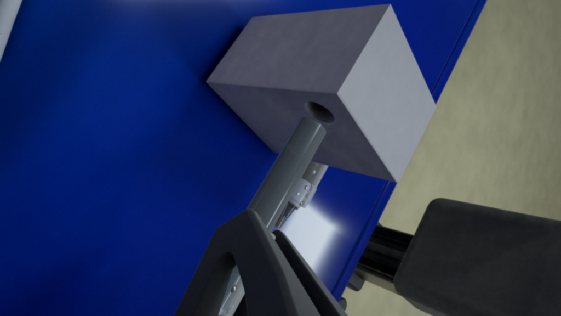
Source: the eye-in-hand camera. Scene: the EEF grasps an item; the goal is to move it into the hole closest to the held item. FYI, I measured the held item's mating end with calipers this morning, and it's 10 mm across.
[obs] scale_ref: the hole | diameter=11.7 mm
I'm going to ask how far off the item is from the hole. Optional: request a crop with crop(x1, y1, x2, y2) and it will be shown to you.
crop(240, 50, 390, 200)
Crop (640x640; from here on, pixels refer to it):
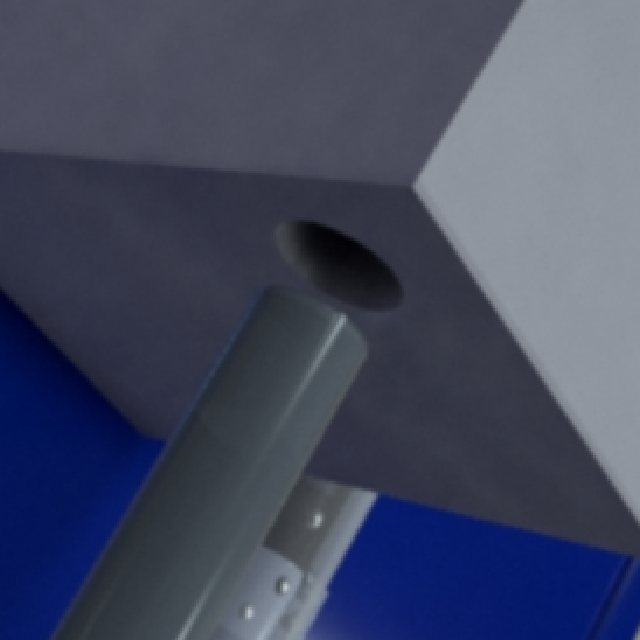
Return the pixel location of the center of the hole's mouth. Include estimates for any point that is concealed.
(338, 266)
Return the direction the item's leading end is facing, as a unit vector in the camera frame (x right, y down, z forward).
[0.49, -0.83, 0.28]
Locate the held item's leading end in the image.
(311, 323)
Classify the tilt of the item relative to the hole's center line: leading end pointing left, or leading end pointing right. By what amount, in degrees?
left, 1°
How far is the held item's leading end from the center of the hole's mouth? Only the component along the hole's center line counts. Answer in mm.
6 mm
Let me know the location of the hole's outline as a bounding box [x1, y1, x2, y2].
[274, 219, 403, 311]
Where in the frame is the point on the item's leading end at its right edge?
(366, 354)
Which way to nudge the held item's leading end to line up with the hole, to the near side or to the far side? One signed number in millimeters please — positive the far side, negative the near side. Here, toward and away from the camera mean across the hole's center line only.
+2
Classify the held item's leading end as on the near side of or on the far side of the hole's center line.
near side
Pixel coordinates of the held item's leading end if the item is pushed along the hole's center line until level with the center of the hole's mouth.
(348, 263)
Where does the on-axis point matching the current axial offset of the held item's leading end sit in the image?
(302, 326)
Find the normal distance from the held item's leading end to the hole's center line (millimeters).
2 mm
